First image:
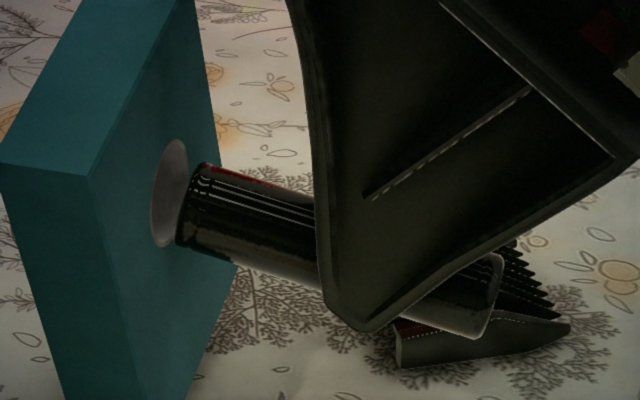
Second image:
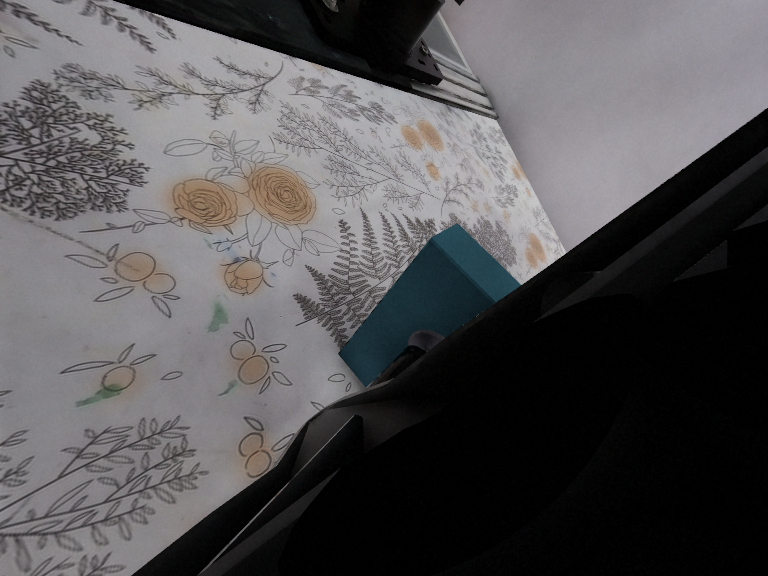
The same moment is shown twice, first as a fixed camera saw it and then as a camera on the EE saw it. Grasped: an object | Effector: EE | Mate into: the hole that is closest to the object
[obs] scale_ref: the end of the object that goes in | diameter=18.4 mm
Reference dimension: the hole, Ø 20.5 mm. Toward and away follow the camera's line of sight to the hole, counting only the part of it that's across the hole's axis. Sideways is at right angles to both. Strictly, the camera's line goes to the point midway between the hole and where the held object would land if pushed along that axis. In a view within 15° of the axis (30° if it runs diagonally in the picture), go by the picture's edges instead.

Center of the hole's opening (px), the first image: [169, 193]
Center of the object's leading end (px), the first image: [185, 202]
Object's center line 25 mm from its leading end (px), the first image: [300, 238]
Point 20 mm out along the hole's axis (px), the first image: [261, 207]
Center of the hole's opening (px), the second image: [433, 356]
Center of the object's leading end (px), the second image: [425, 362]
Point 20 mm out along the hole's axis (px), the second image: [403, 390]
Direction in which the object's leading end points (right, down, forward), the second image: [0.68, -0.55, 0.48]
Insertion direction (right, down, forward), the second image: [0.61, -0.39, 0.69]
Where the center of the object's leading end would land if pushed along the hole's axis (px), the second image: [430, 357]
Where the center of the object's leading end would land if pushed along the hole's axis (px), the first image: [171, 199]
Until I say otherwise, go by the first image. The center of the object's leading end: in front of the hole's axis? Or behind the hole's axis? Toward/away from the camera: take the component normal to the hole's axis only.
Behind
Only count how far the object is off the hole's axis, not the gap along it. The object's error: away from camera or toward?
Away from the camera.
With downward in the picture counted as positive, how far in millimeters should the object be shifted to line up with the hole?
-1.3 mm
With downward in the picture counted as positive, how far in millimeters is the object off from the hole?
+1.3 mm
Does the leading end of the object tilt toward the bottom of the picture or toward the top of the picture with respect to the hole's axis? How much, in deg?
9° up
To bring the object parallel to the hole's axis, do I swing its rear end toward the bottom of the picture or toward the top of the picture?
Up
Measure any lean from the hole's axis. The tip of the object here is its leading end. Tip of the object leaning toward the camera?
Yes
